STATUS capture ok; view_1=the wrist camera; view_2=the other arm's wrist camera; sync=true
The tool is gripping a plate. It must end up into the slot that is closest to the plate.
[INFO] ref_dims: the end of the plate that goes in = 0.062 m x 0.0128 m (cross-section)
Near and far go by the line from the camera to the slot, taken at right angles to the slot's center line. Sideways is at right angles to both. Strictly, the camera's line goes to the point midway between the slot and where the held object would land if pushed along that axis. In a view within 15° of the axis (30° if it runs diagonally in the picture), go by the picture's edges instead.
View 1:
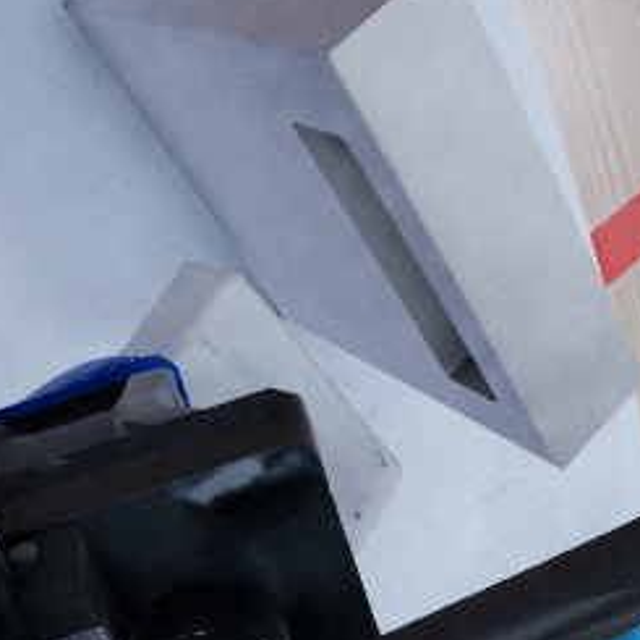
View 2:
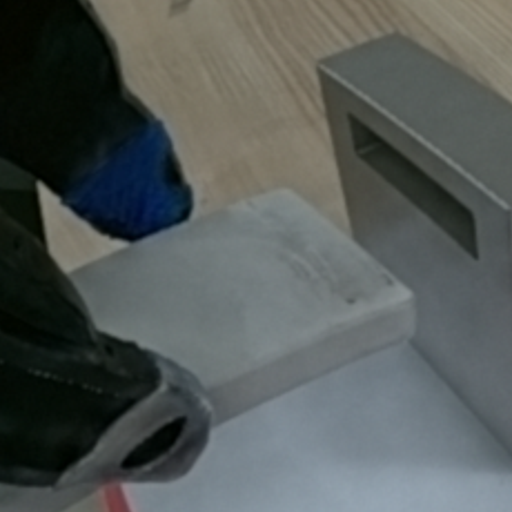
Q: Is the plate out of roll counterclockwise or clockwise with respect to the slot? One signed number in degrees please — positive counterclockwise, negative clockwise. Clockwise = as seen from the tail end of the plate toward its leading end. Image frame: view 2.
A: -1
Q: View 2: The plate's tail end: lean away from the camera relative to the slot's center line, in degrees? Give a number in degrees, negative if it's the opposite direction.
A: -11
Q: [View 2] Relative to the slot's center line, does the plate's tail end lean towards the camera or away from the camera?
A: towards
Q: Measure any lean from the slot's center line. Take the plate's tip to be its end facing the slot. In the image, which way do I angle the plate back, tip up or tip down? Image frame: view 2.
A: Tip up
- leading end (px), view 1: (308, 369)
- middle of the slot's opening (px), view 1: (402, 271)
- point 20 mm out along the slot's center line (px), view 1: (321, 352)
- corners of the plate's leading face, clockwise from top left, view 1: (190, 254), (241, 262), (411, 470), (363, 455)
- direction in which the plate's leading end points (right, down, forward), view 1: [0.51, -0.82, 0.27]
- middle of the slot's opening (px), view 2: (407, 179)
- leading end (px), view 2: (350, 254)
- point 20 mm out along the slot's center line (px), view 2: (334, 212)
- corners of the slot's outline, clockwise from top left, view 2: (346, 109), (474, 213), (479, 263), (354, 154)
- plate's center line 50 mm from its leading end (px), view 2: (158, 331)
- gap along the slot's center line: 21.1 mm
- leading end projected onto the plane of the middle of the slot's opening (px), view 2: (426, 218)
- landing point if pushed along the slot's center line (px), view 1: (390, 287)
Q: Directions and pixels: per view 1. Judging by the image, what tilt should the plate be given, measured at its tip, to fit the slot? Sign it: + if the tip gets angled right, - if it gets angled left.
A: 11°
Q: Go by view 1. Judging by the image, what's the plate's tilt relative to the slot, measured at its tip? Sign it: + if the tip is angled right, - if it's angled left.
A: -11°
